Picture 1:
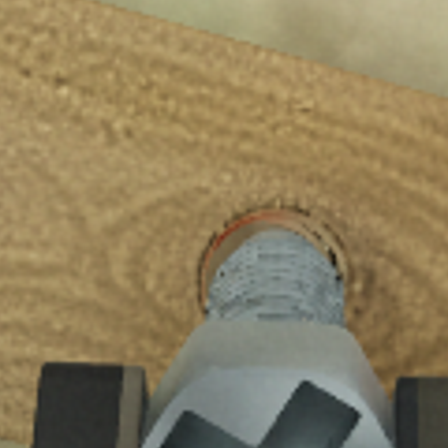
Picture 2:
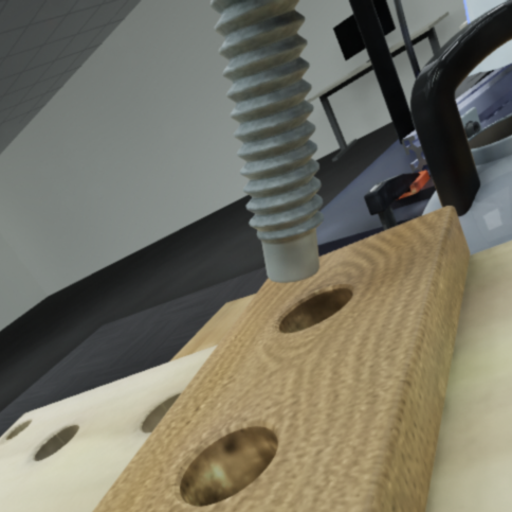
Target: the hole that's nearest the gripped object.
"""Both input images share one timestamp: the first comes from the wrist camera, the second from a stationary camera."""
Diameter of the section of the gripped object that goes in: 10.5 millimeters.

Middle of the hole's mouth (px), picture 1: x=275, y=283
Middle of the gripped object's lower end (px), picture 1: x=277, y=274
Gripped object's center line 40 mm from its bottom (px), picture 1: x=270, y=430
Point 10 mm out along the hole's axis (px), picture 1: x=277, y=277
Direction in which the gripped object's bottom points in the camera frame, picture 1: [0.01, -0.31, 0.95]
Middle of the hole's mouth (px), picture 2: x=313, y=308
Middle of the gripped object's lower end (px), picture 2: x=293, y=273
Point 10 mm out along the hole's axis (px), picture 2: x=286, y=254
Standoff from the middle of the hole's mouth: 7 mm
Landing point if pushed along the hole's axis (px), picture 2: x=311, y=308
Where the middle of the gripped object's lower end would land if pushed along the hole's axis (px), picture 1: x=276, y=279
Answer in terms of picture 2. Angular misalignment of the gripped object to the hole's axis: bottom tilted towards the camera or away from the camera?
Away
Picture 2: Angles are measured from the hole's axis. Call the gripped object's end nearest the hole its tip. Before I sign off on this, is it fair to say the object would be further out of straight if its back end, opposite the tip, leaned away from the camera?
No
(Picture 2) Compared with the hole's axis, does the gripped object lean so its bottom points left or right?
Left
